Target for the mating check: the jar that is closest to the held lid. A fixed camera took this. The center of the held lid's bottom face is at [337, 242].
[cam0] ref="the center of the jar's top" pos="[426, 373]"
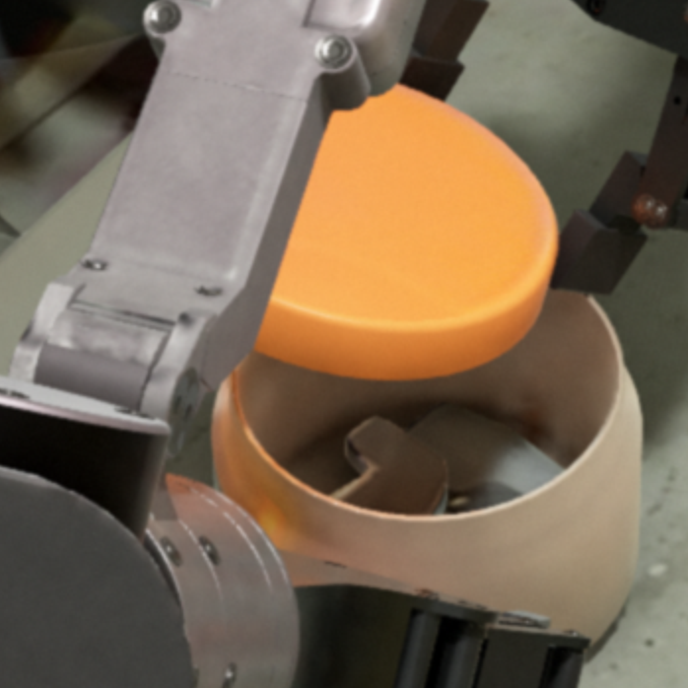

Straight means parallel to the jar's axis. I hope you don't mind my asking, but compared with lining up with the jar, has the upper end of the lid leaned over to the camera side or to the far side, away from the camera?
Far side

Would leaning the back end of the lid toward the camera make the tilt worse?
No

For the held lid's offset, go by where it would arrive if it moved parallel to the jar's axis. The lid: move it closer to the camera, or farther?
Closer

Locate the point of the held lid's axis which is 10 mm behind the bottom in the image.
[347, 205]

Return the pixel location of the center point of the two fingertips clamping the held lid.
[488, 189]

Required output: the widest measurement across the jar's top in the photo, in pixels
398 px

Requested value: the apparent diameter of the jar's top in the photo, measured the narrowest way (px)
288 px

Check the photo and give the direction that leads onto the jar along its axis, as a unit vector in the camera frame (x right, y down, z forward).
[-0.01, 0.67, 0.74]

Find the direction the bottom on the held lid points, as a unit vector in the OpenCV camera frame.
[-0.25, 0.76, 0.60]

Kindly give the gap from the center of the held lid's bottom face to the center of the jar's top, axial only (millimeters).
13.7 mm

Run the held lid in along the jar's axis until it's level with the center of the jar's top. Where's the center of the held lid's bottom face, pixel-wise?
[339, 287]

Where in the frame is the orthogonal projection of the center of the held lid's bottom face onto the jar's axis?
[425, 328]
